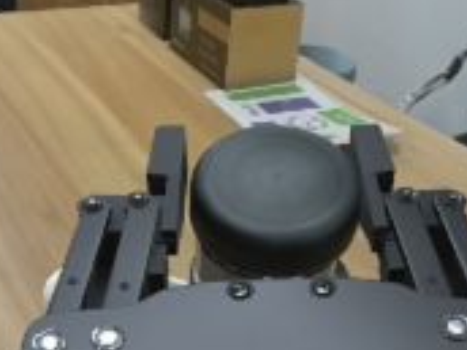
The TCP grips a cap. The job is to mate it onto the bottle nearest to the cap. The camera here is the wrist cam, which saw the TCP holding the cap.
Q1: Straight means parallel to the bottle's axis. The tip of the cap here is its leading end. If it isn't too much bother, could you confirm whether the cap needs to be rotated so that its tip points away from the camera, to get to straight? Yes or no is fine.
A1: No
